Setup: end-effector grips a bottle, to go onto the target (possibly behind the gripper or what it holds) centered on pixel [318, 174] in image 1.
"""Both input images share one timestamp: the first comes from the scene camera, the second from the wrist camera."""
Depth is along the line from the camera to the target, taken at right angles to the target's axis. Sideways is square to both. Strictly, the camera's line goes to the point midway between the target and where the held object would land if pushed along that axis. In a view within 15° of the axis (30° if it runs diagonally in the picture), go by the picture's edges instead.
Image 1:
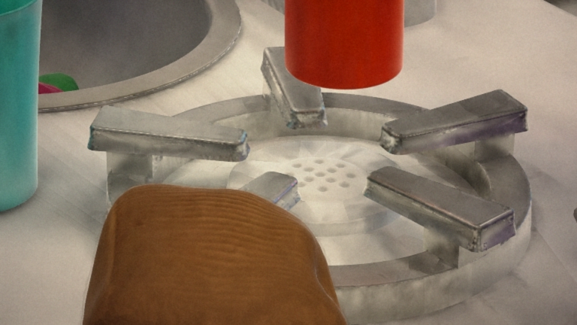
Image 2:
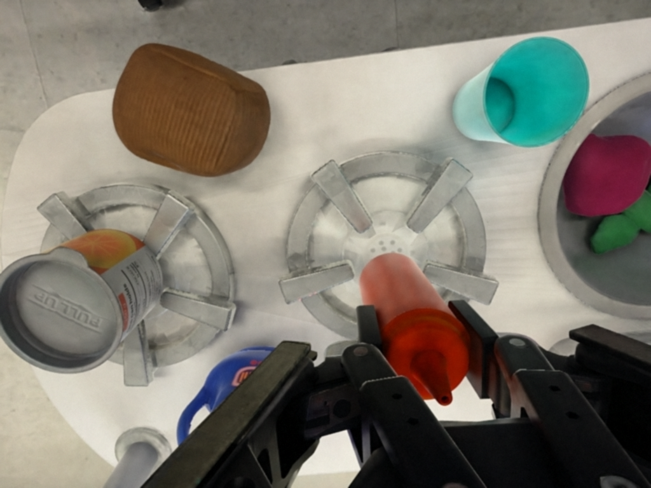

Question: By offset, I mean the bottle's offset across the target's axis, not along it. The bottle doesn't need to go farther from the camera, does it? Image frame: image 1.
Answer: No, it doesn't.
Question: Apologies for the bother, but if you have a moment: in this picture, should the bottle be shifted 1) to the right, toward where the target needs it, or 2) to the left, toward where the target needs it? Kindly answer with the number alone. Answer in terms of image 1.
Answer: 2
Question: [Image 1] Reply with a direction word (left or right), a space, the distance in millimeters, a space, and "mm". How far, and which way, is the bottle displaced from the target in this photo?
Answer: right 6.7 mm
